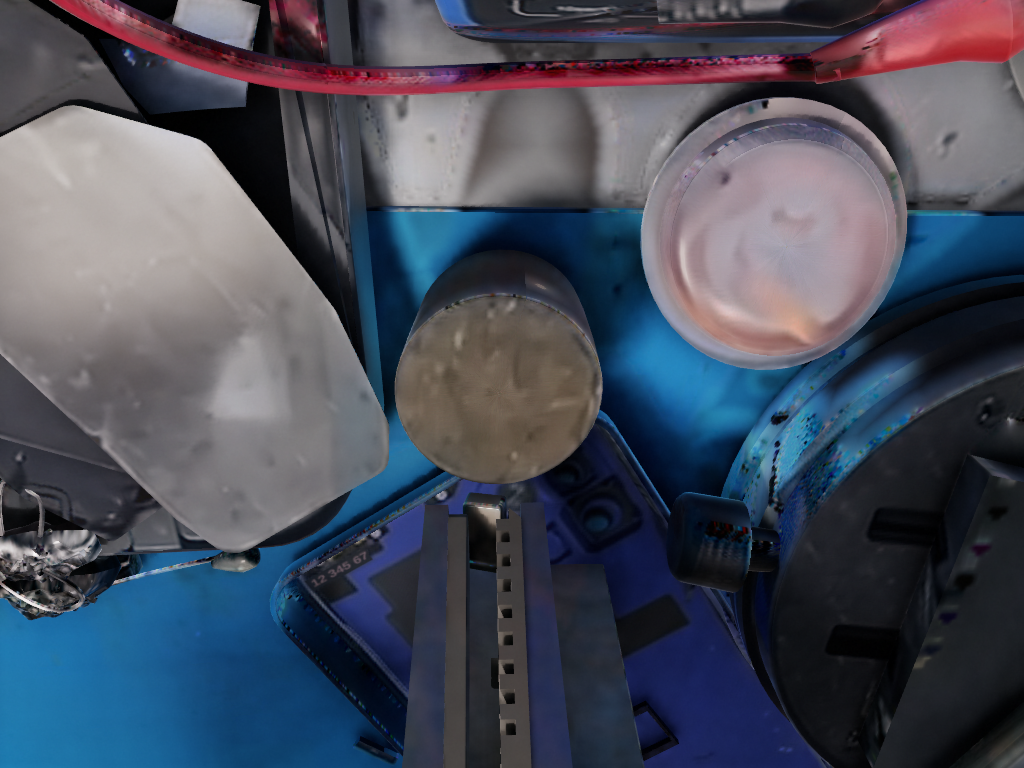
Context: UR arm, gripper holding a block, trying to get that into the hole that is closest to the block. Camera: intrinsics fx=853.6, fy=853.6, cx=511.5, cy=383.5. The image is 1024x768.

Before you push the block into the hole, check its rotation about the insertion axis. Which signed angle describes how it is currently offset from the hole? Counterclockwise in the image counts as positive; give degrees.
-13°
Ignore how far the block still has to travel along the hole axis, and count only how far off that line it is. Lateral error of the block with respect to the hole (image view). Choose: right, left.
Left
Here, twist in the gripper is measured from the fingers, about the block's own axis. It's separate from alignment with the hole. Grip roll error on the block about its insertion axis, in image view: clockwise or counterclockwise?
clockwise
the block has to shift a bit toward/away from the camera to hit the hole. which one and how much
away, 1.9 mm
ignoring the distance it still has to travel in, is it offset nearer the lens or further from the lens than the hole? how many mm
nearer the lens, 1.9 mm
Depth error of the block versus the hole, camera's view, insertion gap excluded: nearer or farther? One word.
nearer
